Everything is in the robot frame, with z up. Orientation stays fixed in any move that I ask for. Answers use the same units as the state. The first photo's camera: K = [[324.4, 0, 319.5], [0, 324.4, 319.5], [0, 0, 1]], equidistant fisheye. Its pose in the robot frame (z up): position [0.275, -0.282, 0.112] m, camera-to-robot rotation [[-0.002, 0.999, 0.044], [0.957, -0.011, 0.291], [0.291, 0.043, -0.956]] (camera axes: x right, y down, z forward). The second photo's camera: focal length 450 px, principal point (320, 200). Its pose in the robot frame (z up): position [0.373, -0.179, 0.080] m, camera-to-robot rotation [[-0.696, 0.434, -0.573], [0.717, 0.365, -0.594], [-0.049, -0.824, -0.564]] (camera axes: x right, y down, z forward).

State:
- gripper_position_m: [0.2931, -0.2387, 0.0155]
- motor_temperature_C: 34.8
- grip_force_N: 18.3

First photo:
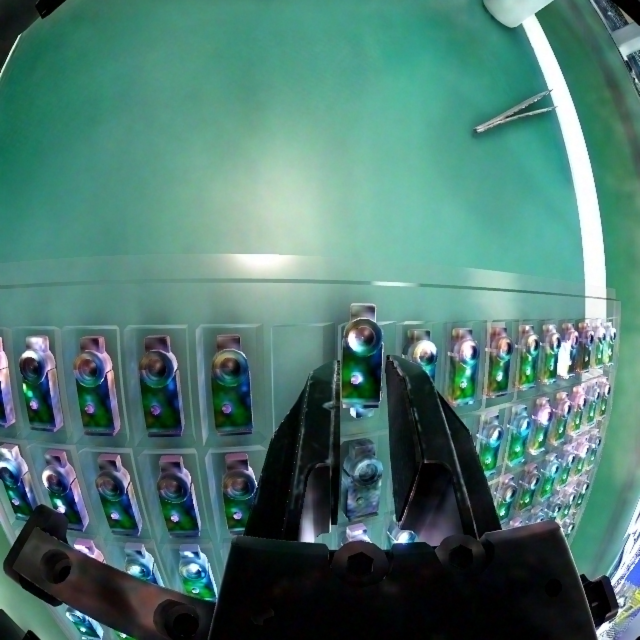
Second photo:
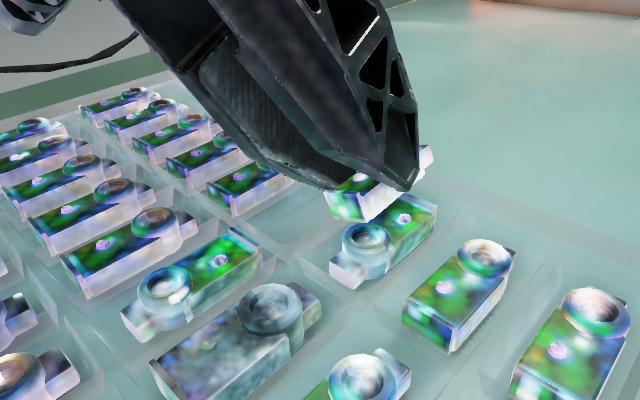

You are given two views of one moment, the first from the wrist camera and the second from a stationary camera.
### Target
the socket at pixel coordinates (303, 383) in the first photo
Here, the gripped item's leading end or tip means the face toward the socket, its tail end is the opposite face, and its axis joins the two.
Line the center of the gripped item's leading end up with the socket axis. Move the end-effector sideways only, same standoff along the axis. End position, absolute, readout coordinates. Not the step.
[0.3034, -0.2573, 0.0155]
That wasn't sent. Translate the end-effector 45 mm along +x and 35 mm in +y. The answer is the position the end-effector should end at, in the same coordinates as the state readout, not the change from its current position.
[0.3381, -0.2037, 0.0155]
